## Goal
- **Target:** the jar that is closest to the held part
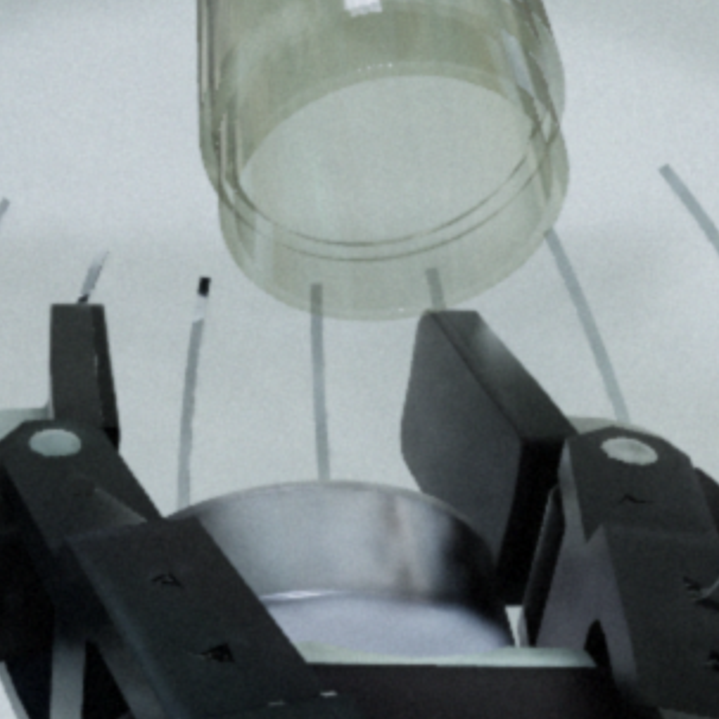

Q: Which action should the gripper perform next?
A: Swing the held part's rear end 5 degrees to the left and 3 degrees nearer to the camera, pivoting on its leading end. Move the held part 15.3 mm to the right and 26.3 mm nearer to the camera. Then slide it straight on.
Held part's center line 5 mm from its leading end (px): (297, 627)
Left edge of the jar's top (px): (219, 228)
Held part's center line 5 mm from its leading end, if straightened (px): (293, 626)
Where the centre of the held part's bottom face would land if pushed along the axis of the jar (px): (277, 371)
